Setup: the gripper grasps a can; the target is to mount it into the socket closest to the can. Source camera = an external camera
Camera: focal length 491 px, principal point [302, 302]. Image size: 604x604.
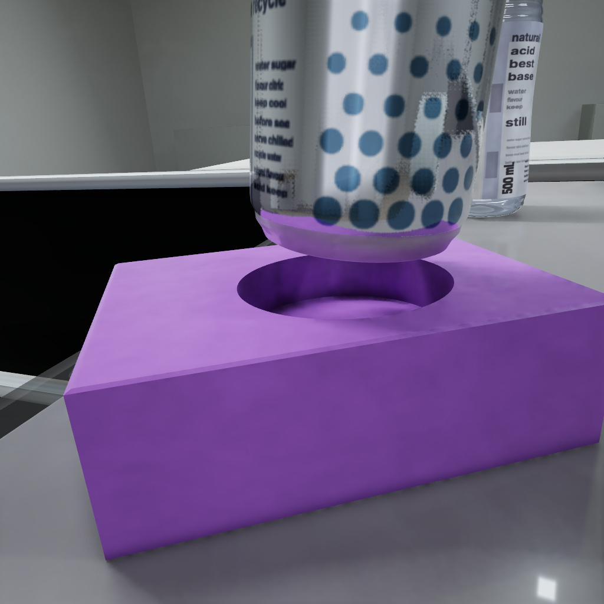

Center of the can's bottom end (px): [354, 237]
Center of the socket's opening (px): [343, 279]
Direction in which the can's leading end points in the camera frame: [-0.05, 0.93, 0.37]
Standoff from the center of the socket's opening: 11.0 mm
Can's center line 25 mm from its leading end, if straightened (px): [352, 133]
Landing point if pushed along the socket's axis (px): [355, 278]
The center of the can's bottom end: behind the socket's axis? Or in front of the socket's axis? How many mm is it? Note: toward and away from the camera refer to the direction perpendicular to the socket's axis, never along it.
0.1 mm in front
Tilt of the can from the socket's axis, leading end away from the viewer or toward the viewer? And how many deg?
1° away
